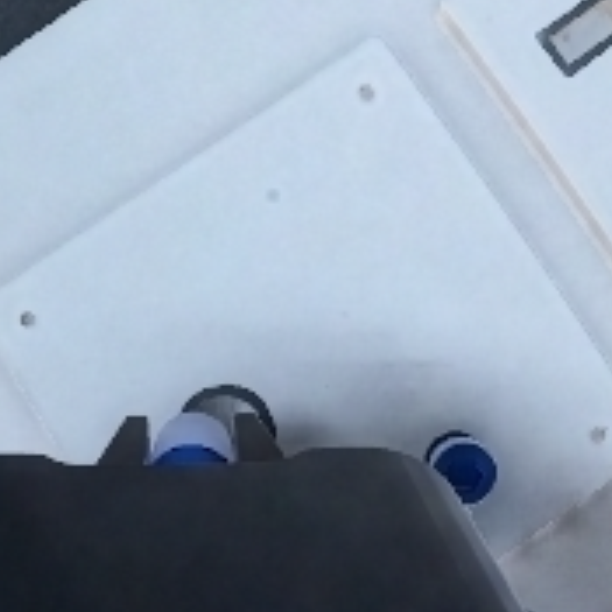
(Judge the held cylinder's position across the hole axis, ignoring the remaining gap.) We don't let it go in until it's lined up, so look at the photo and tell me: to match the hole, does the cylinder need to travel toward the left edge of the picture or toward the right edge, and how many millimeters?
Toward the right edge, 6.1 mm
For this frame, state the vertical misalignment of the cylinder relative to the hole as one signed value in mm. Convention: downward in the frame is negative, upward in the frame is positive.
-2.5 mm
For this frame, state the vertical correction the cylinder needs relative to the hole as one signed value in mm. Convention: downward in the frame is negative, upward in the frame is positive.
+2.5 mm
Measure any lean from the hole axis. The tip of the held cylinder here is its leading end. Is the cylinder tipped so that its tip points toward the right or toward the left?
Its tip points toward the left.
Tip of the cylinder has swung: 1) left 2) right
1
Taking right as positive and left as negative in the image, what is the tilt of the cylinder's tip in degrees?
-8.3°
